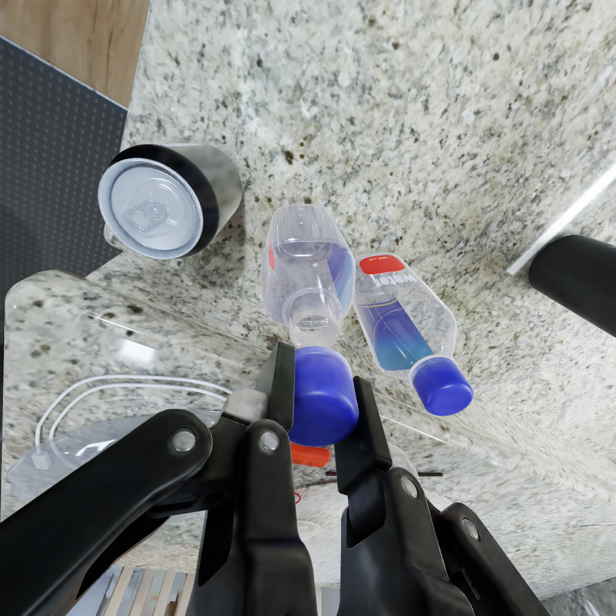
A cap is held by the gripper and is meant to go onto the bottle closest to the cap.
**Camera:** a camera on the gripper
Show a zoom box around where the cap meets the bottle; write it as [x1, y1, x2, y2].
[240, 270, 450, 480]
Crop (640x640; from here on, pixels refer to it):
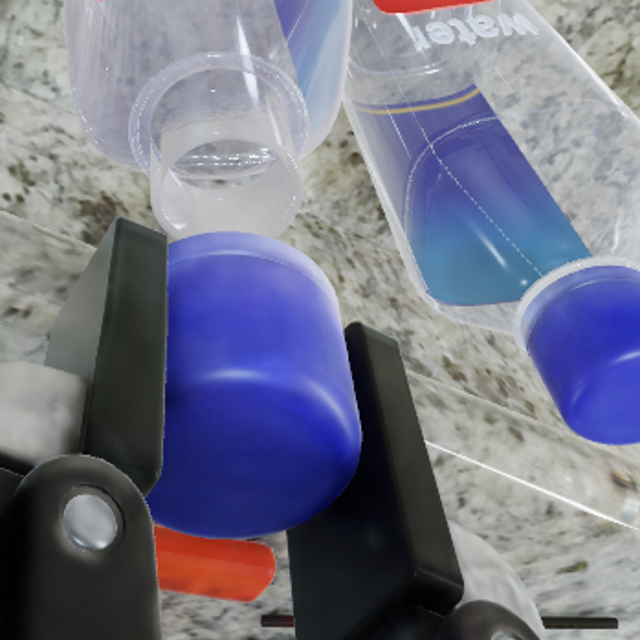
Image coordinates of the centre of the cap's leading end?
(226, 320)
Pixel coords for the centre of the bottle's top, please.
(227, 194)
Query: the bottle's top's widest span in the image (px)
155 px
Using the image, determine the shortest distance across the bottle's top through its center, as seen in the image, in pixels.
123 px
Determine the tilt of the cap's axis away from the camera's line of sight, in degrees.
43 degrees
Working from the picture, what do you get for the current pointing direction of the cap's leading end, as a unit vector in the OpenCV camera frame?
[-0.01, -0.48, 0.88]
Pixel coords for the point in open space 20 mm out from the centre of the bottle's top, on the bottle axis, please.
(237, 279)
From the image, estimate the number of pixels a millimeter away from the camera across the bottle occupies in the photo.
4.9
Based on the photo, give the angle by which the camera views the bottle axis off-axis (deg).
37 degrees
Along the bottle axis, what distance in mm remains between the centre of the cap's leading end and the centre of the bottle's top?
27 mm
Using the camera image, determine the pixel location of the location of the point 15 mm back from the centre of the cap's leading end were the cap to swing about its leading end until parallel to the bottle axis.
(235, 411)
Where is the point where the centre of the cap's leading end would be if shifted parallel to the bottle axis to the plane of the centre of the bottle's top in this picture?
(213, 198)
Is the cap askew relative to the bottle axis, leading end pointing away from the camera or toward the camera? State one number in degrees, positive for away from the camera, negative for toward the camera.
3
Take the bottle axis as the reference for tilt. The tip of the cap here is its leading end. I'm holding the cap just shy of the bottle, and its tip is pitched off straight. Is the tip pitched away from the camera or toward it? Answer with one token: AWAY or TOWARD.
AWAY
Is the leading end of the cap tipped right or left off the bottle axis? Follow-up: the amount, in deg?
right, 3 degrees
